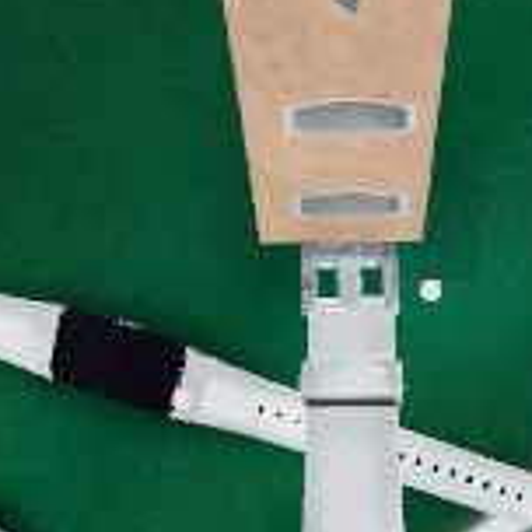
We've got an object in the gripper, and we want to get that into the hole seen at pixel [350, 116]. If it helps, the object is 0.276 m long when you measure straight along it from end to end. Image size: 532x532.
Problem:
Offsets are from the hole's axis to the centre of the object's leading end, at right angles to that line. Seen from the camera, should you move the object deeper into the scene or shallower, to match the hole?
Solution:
Shallower
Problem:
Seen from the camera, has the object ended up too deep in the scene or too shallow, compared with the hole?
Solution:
Too deep
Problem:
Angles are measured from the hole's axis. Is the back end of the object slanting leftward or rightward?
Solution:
It slants leftward.
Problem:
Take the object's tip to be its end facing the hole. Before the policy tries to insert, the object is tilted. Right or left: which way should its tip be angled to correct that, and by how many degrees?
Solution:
Left, 2 degrees
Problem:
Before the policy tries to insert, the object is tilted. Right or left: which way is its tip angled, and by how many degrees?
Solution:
Right, 2 degrees
